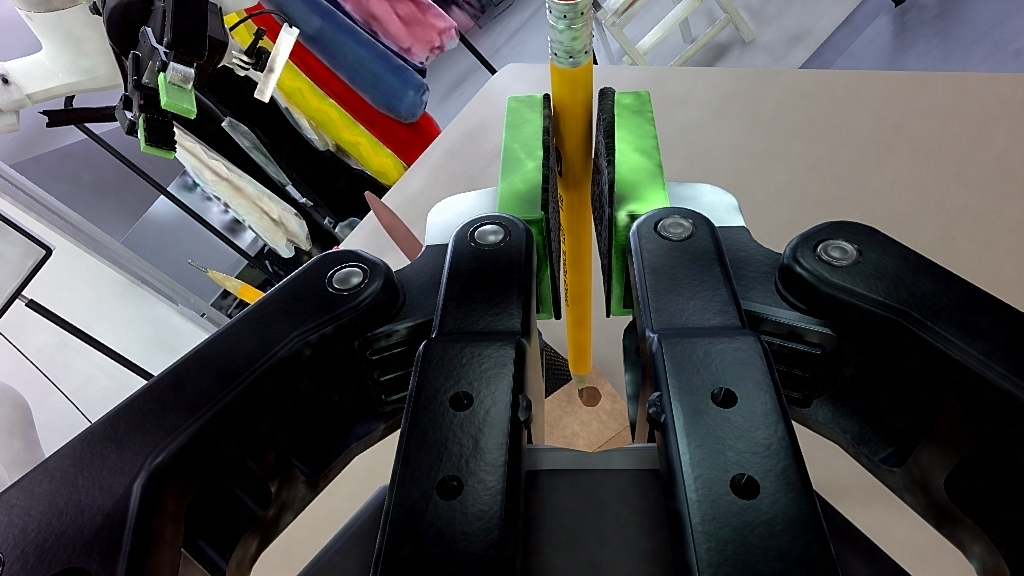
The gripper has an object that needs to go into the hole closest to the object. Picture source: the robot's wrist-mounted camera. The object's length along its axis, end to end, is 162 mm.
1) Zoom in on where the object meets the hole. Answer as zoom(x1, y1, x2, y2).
zoom(540, 340, 640, 440)
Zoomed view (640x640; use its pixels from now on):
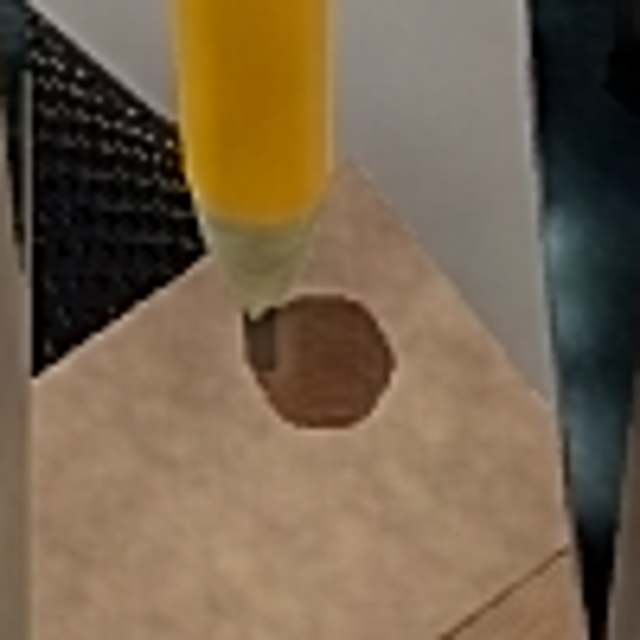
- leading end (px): (263, 366)
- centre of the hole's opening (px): (322, 361)
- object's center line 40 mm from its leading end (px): (253, 34)
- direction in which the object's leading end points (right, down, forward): [0.10, 0.54, 0.83]
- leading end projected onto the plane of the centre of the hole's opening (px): (265, 389)
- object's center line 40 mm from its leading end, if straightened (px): (244, 153)

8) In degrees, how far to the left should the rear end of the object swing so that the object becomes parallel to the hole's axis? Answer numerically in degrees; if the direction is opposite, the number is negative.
+1

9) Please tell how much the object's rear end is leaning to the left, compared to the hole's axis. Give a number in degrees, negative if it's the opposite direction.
-1

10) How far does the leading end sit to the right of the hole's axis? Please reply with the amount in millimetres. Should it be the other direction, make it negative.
-3.4

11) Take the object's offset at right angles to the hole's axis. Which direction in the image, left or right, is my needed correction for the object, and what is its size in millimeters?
Right, 3.4 mm

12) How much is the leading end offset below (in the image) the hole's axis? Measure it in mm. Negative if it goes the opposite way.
+1.6

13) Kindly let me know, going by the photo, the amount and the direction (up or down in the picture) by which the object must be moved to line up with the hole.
Up, 1.6 mm

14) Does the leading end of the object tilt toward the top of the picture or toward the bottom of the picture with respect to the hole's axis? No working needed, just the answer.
down

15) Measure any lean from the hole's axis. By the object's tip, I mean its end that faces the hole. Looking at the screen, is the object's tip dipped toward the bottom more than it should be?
Yes
